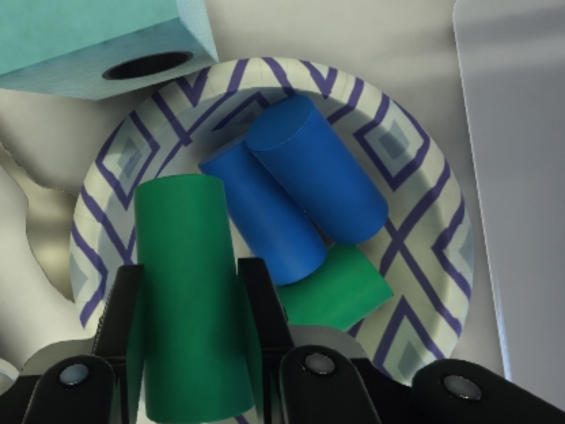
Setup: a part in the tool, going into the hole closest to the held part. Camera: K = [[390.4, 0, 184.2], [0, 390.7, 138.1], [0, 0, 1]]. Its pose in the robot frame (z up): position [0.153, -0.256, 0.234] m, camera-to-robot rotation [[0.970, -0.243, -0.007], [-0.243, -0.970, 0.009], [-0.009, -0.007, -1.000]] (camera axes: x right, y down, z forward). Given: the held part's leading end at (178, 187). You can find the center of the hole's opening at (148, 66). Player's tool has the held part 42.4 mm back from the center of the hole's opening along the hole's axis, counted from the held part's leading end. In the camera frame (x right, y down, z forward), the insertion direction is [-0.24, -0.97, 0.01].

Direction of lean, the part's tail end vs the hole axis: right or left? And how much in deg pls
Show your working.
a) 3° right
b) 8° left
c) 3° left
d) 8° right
Leading end at (178, 187)
50 mm back along its center line: (197, 370)
If it were straight, that would be at (217, 343)
The difference has a component of 23.9 px left
At about 3.48 px/mm, that's 23.9 / 3.48 = 6.9 mm
Its tail end leans asin(6.9 / 50) = 8° that way, so its leading end points right
Final answer: b
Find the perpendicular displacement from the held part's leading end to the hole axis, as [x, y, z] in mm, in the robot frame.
[-0.8, 0.0, -15.7]
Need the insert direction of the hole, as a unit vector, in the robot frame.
[0.00, 1.00, 0.00]
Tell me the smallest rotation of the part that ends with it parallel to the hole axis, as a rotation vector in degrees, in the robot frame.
[22, 0, 7]
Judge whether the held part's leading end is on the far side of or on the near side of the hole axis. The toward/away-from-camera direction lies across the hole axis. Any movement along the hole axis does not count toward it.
near side
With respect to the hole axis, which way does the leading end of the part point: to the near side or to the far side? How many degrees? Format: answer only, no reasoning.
far side, 22°
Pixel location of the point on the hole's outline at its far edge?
(150, 74)
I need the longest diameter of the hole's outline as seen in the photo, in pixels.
83 px
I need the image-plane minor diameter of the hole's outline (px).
17 px
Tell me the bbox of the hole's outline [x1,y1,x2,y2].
[107, 52, 188, 78]
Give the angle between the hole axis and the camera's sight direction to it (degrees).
78°
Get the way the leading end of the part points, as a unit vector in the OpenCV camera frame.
[-0.11, -0.92, 0.38]
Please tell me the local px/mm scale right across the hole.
2.8
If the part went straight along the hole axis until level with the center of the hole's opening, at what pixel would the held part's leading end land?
(145, 56)
